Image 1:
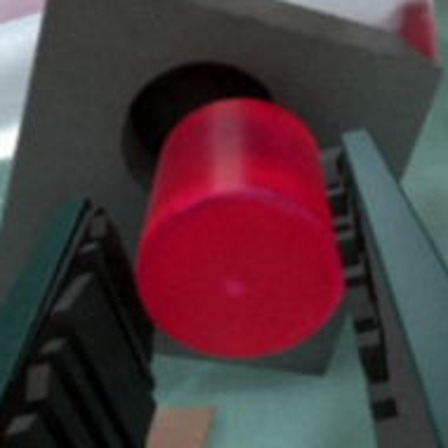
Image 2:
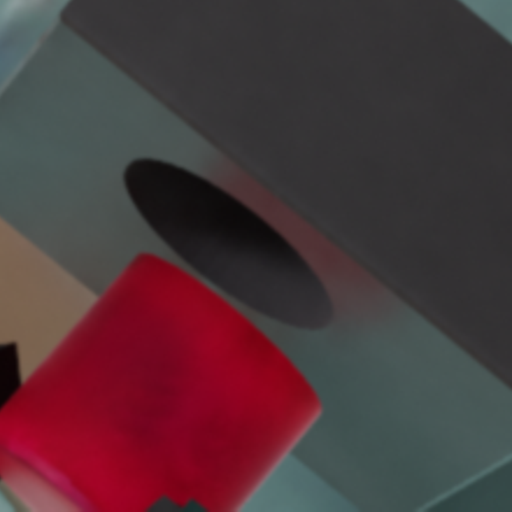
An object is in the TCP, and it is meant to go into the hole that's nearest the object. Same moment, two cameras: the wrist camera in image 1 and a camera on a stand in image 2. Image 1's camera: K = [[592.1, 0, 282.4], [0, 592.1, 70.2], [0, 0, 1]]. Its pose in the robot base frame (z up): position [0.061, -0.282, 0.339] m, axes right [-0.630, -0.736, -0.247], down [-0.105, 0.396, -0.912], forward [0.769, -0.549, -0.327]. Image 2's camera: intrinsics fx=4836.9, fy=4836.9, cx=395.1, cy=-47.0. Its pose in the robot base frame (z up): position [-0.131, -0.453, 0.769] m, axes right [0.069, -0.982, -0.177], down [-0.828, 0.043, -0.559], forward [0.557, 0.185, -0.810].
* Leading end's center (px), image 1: (239, 169)
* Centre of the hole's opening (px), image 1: (203, 139)
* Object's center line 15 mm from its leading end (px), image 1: (239, 222)
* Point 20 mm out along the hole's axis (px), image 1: (206, 191)
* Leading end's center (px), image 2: (229, 333)
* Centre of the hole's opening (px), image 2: (227, 244)
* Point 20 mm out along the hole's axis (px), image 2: (125, 374)
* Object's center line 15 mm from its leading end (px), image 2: (145, 429)
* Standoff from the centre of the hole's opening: 8 mm
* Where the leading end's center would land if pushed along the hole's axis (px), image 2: (269, 281)
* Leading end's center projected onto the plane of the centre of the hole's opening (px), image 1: (236, 150)

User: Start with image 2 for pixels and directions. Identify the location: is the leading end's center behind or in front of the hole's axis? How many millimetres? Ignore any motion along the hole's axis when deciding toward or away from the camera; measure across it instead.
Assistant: 1 mm behind

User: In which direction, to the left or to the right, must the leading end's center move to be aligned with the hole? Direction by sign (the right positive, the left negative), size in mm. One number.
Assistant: -7

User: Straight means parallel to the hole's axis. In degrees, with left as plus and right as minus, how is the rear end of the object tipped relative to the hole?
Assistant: +3°

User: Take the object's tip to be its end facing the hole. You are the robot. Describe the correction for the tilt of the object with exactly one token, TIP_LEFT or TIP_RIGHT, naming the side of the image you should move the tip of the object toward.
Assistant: TIP_LEFT

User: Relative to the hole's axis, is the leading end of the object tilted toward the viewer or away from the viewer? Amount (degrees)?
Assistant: 6° toward

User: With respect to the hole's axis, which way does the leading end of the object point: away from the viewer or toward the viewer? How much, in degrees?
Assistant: 6° toward

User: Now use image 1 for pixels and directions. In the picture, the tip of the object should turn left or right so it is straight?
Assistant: left

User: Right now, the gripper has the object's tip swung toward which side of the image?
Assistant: Right
